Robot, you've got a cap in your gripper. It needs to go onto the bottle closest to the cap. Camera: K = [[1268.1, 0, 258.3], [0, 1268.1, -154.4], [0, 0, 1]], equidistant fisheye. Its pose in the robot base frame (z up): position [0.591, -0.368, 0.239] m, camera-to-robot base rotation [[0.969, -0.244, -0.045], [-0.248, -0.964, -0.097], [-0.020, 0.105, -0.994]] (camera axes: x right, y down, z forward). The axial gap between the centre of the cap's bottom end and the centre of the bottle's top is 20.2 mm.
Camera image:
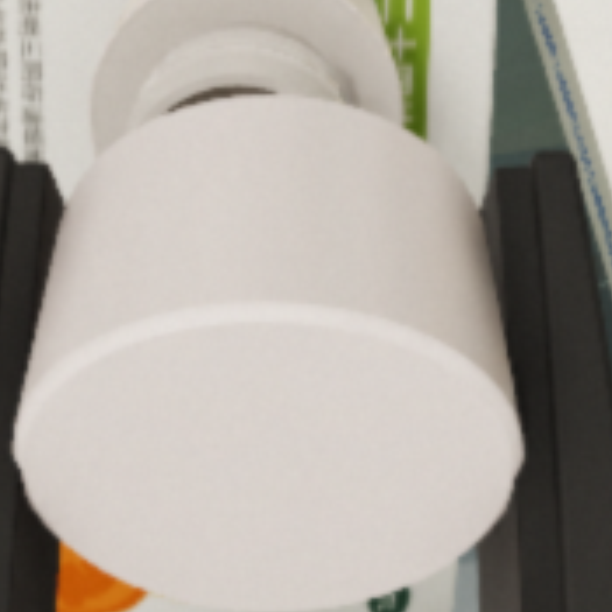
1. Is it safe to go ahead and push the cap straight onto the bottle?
No. Swing the cap's rear end 17.5 deg nearer to the camera, pivoting on its leading end. Move the cap 3.8 mm to the left. Then guide it straight on.
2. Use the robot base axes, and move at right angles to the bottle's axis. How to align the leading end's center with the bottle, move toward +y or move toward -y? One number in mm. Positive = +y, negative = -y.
1.1
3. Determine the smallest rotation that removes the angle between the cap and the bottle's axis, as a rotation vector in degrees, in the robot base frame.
[-17, 4, 0]
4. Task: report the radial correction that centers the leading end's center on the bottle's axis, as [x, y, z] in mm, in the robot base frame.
[-3.6, 1.1, 0.0]
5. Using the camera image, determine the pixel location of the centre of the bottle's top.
[238, 187]
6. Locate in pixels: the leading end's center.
[271, 266]
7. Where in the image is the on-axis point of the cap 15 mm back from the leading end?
[269, 382]
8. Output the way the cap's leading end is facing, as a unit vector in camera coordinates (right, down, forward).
[0.02, -0.40, 0.92]
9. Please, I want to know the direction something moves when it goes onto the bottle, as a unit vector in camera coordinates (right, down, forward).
[0.02, -0.11, 0.99]
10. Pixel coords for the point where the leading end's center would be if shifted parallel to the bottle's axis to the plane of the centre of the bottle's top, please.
[273, 188]
